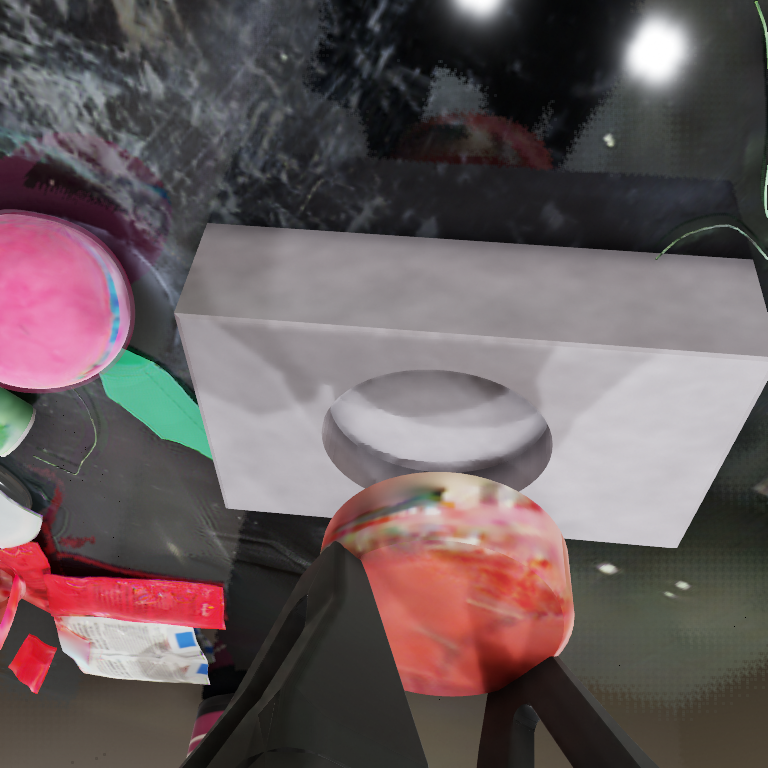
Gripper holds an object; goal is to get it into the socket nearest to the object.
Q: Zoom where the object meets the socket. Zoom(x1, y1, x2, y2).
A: zoom(260, 290, 670, 700)
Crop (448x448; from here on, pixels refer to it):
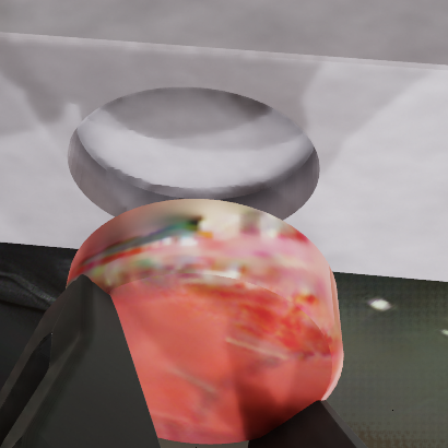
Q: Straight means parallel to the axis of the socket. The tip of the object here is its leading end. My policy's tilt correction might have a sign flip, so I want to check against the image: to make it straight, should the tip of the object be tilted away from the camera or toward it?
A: The tip should be tilted toward the camera.
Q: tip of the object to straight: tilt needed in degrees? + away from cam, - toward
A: -13°
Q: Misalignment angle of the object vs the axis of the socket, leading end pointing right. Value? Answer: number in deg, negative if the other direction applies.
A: 0
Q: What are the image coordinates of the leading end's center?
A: (200, 290)
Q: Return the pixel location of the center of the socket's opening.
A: (191, 170)
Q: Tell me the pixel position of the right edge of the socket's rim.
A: (318, 179)
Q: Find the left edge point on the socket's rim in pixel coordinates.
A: (67, 161)
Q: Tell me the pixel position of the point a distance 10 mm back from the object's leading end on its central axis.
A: (198, 330)
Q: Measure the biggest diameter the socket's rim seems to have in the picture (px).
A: 253
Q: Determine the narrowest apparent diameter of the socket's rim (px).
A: 149
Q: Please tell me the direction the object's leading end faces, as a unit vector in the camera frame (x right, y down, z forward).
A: [0.10, -0.59, 0.80]
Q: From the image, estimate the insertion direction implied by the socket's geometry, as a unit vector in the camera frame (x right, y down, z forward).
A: [0.10, -0.76, 0.64]
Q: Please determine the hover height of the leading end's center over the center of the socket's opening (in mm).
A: 28.6
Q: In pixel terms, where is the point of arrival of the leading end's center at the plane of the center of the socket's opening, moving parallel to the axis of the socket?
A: (208, 173)
